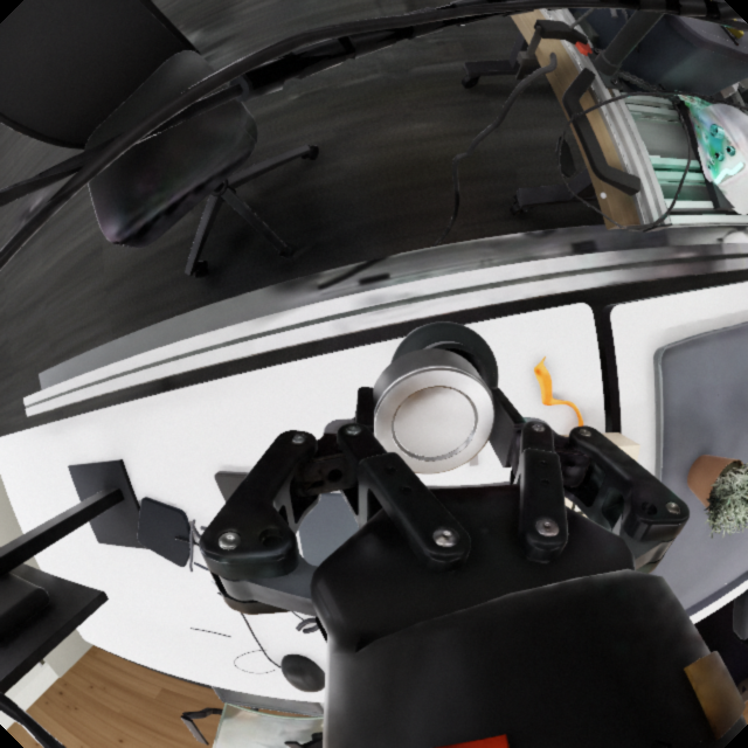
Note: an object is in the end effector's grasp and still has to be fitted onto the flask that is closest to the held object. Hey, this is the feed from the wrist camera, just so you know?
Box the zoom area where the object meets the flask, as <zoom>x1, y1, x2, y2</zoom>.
<zoom>320, 280, 560, 520</zoom>
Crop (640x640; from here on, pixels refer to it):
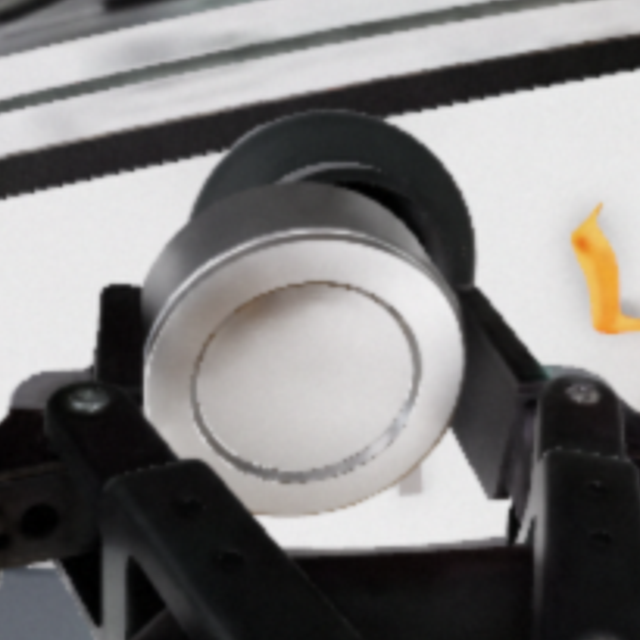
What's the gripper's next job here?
Swing the object's tail end 7° left and 16° toward the top of the picture, pivoting on its leading end. Shift the object 12.5 mm right and 4.4 mm toward the top of the picture. Then guide it straight on.
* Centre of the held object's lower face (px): (288, 325)
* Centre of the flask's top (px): (349, 290)
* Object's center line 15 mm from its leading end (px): (301, 367)
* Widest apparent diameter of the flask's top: 244 px
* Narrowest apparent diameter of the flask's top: 237 px
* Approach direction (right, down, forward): [0.11, -0.12, 0.99]
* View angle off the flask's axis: 11°
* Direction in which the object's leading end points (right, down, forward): [-0.01, -0.40, 0.92]
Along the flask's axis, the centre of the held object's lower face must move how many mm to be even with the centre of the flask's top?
Can't tell exactly from nearly end-on: about 10 to 30 mm. A side view would help.
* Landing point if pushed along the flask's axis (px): (285, 312)
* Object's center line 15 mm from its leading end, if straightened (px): (291, 344)
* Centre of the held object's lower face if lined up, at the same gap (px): (357, 302)
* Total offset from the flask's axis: 13.3 mm
